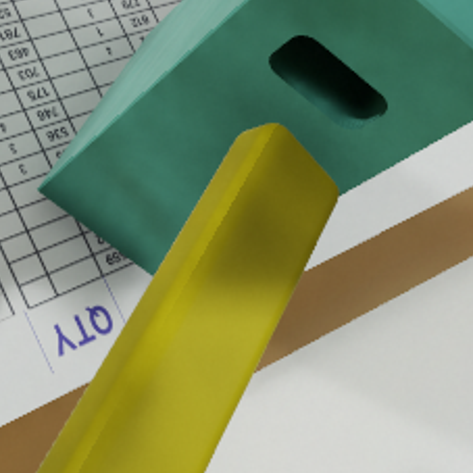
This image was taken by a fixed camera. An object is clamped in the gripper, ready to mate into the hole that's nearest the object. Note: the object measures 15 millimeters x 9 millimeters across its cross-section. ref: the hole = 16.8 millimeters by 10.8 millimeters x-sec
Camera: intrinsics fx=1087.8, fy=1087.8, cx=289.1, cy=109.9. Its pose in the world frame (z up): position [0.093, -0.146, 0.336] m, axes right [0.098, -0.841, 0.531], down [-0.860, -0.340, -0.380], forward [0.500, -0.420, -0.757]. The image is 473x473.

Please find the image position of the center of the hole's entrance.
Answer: [327, 84]
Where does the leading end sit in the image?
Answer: [293, 158]
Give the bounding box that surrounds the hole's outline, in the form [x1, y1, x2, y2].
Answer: [261, 28, 396, 135]
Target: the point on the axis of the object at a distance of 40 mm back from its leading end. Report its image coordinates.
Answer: [153, 416]
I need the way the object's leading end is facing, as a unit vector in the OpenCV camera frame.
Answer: [0.39, -0.68, 0.62]
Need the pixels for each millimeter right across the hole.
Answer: 7.3
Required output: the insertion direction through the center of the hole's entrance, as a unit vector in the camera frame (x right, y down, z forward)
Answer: [0.38, -0.69, 0.61]
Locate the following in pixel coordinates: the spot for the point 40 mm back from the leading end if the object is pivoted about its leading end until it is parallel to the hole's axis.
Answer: [154, 419]
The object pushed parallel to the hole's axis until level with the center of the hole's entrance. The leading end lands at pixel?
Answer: [327, 94]
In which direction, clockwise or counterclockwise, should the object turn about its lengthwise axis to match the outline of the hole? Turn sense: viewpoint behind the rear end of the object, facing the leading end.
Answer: counterclockwise
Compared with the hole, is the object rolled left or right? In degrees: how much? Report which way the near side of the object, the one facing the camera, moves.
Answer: right, 13°
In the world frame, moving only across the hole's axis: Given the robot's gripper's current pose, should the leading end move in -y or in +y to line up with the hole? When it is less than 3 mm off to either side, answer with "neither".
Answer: neither
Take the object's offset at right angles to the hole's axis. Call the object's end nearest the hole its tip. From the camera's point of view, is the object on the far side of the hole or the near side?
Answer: The far side
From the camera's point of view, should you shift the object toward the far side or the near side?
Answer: The near side
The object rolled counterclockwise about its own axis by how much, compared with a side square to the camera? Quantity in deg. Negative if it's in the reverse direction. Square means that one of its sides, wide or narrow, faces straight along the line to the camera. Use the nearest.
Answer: -31
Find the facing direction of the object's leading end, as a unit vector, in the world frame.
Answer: [0.93, -0.36, -0.01]
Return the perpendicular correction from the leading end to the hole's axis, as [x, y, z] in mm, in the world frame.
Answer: [0.4, 1.2, 1.8]
